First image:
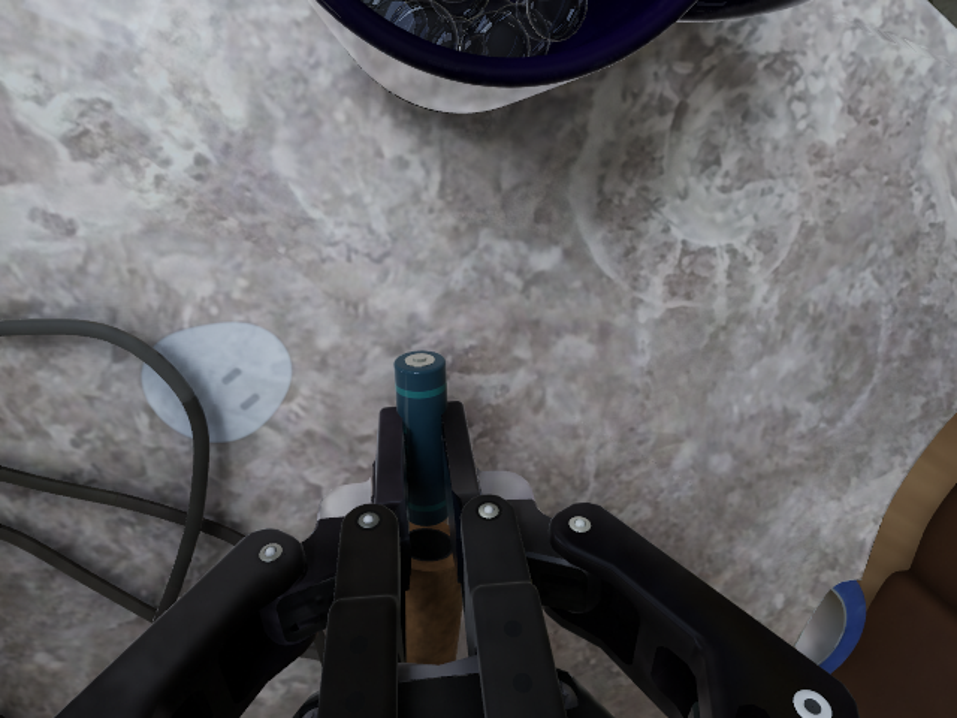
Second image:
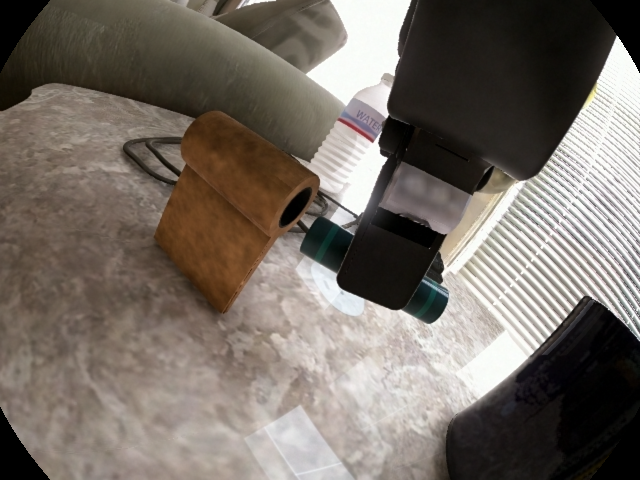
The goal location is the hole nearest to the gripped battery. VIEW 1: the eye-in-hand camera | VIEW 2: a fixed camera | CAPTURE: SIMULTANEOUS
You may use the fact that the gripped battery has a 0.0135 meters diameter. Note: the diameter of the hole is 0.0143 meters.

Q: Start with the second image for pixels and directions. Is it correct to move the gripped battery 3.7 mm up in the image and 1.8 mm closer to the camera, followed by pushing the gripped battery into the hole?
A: Not yet. Swing the gripped battery's rear end 9 deg down in the image and 4 deg closer to the camera, pivoting on its leading end. Then make that move, and guide it straight in.
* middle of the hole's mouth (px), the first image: [427, 544]
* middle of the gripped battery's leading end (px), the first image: [427, 512]
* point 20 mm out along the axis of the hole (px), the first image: [433, 483]
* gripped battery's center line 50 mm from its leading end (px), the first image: [419, 357]
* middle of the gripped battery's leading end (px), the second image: [308, 232]
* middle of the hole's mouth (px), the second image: [295, 207]
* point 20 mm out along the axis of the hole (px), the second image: [345, 247]
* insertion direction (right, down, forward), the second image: [-0.77, -0.62, 0.15]
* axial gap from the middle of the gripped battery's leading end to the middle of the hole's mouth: 7.9 mm
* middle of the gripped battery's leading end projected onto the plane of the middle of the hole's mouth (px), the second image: [290, 218]
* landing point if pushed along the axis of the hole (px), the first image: [425, 535]
